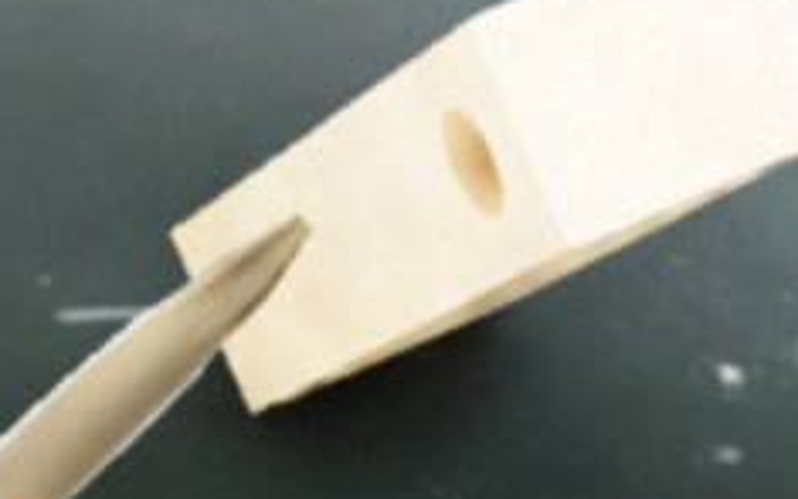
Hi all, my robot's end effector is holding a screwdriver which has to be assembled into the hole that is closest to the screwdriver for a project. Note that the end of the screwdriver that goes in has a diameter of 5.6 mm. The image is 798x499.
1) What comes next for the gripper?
Swing the screwdriver's rear end 19 degrees up in the image, pivoting on its leading end. Then guide it straight in.
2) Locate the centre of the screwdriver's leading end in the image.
(305, 221)
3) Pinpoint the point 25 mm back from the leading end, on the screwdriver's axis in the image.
(36, 466)
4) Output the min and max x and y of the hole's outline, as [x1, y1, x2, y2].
[442, 106, 503, 218]
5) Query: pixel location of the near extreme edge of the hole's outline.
(492, 154)
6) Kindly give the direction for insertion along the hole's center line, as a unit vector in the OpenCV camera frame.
[0.83, -0.37, 0.41]
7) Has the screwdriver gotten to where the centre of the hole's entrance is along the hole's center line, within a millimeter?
No
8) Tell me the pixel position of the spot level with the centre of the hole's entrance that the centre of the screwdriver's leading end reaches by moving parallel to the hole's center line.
(467, 153)
